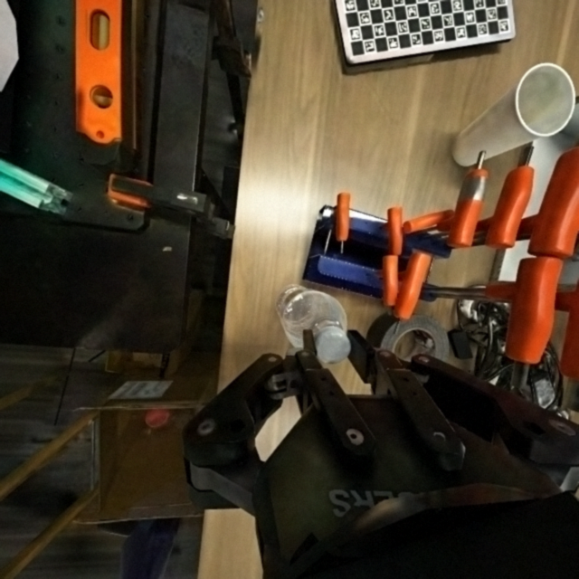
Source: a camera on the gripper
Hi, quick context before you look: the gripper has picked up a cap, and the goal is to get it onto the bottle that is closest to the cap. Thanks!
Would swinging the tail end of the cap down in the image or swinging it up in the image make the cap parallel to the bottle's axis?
up
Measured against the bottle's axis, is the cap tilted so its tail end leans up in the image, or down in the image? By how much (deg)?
down, 14 deg
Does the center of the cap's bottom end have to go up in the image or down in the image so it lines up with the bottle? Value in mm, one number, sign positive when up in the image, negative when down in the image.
3
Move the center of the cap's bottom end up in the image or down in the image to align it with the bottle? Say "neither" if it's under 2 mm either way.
up
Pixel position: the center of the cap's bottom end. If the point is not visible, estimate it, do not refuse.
(330, 341)
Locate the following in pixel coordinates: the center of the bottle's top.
(330, 335)
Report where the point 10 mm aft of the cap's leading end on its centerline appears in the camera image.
(332, 349)
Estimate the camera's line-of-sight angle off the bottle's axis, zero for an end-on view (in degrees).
25 deg
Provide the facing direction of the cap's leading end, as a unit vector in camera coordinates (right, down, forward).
[-0.01, -0.33, 0.94]
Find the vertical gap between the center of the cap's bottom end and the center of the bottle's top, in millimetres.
6 mm
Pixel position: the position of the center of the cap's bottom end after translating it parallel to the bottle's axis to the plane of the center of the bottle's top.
(327, 338)
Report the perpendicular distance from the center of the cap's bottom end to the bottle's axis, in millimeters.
3 mm
